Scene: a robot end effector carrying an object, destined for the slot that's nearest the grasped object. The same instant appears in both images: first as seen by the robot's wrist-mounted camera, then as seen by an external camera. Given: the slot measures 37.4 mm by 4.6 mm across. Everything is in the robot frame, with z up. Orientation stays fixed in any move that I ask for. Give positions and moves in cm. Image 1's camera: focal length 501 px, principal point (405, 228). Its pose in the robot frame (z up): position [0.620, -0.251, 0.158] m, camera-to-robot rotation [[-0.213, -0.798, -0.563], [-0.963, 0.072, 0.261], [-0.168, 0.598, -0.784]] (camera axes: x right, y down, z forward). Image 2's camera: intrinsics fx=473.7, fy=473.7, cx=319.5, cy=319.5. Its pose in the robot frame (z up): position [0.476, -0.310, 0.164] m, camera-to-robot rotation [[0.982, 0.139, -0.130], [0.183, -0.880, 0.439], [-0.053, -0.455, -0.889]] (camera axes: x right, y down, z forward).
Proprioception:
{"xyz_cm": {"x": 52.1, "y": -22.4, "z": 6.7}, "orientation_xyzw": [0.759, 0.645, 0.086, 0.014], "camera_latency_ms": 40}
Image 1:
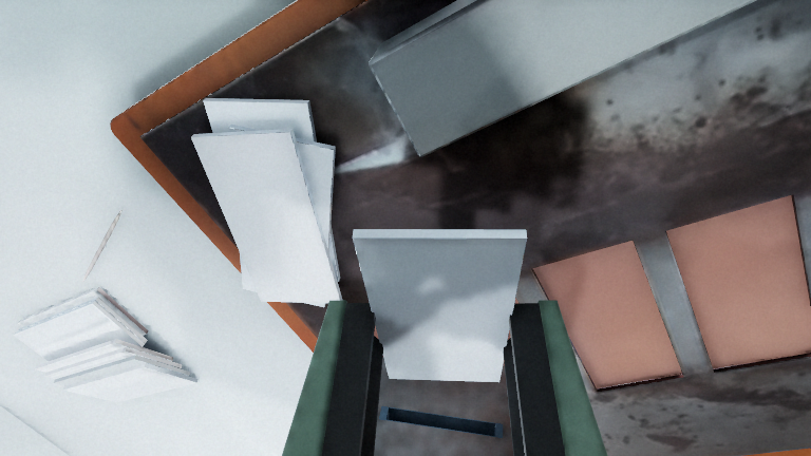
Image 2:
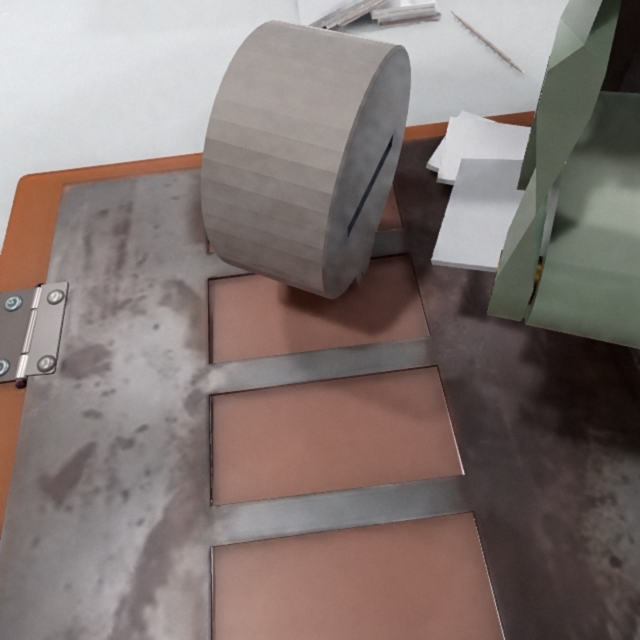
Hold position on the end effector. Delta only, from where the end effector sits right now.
{"x": 0.0, "y": 0.0, "z": 0.0}
